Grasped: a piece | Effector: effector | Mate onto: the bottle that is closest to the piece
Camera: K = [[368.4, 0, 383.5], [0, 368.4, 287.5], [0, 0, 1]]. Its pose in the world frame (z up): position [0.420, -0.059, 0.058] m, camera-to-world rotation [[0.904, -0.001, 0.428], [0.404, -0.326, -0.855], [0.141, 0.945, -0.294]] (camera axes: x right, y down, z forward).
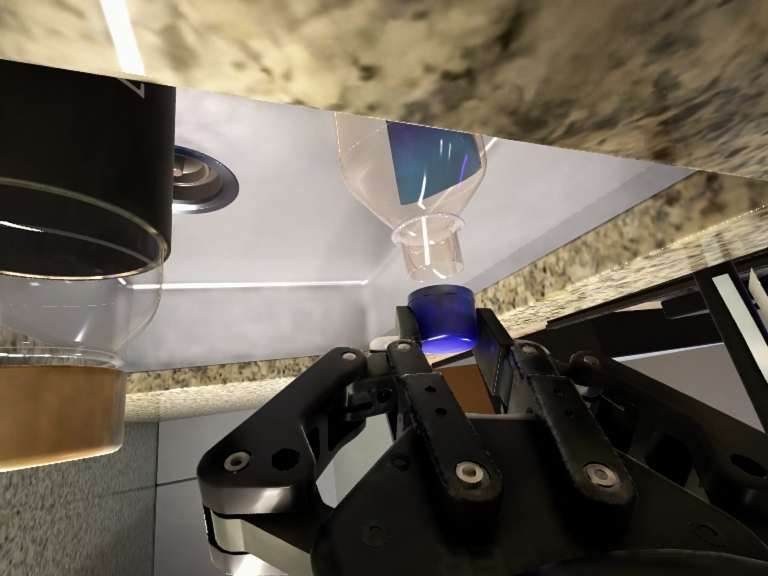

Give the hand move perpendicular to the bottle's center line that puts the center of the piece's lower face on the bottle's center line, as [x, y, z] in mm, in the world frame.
[-7.4, 10.6, 0.0]
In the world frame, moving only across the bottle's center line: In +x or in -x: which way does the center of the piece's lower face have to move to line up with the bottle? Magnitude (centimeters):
0.74 cm -x
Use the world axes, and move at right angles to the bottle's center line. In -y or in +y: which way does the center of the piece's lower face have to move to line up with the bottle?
+y
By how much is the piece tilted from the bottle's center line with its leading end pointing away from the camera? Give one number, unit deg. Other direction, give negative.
7
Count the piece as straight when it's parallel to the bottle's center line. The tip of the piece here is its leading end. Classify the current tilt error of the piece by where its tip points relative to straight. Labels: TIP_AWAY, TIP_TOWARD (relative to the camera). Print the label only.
TIP_AWAY
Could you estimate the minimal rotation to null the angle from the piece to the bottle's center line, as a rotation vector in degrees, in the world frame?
[2, 9, 0]
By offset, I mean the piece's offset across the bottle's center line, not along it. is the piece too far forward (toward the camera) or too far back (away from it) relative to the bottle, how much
too far back, 12.9 mm
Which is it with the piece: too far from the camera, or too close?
Too far from the camera, 12.9 mm.
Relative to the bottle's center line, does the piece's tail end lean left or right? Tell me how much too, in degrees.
6° left
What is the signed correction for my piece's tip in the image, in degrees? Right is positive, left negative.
-6°
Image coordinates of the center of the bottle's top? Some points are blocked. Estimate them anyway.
(435, 272)
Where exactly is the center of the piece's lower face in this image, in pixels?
(440, 297)
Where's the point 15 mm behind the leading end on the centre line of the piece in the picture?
(442, 328)
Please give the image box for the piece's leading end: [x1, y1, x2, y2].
[406, 284, 473, 308]
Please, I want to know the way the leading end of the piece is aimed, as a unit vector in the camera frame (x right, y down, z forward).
[-0.01, -0.92, 0.40]
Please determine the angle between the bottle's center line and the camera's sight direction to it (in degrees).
72
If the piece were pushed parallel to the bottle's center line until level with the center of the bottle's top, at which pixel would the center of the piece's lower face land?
(436, 280)
